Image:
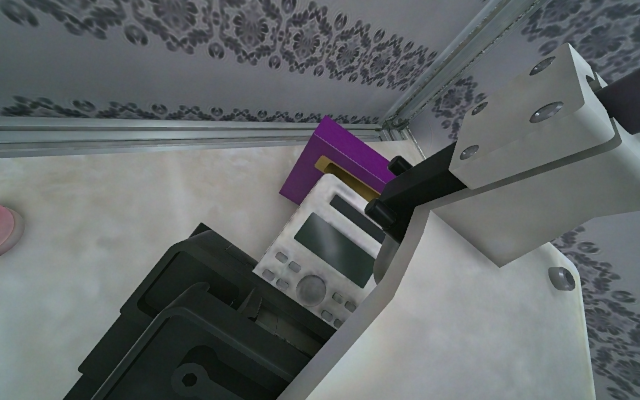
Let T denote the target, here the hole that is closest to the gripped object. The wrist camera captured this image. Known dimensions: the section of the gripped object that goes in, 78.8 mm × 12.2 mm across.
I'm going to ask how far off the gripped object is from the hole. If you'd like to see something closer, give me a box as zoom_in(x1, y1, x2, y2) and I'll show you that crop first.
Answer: zoom_in(230, 100, 510, 380)
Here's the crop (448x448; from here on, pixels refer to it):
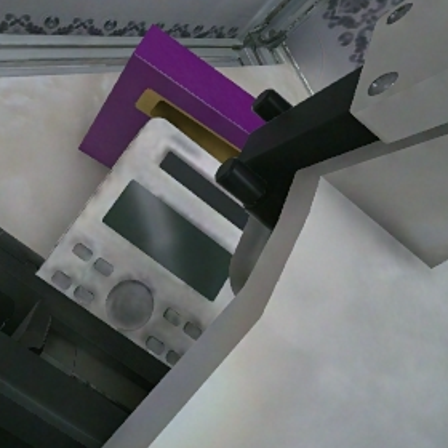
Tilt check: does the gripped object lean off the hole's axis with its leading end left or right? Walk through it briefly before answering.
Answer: Leading end at (218, 165)
50 mm back along its center line: (158, 254)
If it were straight, that would be at (187, 263)
The difference has a component of 32.8 px left
At about 2.45 px/mm, that's 32.8 / 2.45 = 13.4 mm
Its back end leans asin(13.4 / 50) = 16° that way, so its leading end points right
So: right
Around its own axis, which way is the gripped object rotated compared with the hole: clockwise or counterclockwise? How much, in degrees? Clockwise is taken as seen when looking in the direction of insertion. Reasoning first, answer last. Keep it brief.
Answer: Across its leading end, its midline runs from (157, 117) to (276, 211)
Matched to the hole, that would run from (158, 116) to (274, 210)
So it's rolled about 2° counterclockwise
So: counterclockwise, 2°
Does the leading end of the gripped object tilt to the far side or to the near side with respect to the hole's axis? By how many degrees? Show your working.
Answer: If it were straight, the gripped object would be seen about 53° from end-on
It's seen about 71° from end-on
Its back end leans 71 - 53 = 18° to the far side, so its leading end points to the near side
So: near side, 18°
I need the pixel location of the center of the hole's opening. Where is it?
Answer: (222, 151)
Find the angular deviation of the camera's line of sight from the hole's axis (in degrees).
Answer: 50°
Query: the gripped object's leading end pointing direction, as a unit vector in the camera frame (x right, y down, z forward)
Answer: [0.58, -0.79, 0.20]
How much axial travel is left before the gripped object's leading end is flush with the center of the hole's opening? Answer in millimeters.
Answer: 8.4 mm
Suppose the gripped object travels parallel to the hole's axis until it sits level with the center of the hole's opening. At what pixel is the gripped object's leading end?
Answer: (222, 152)
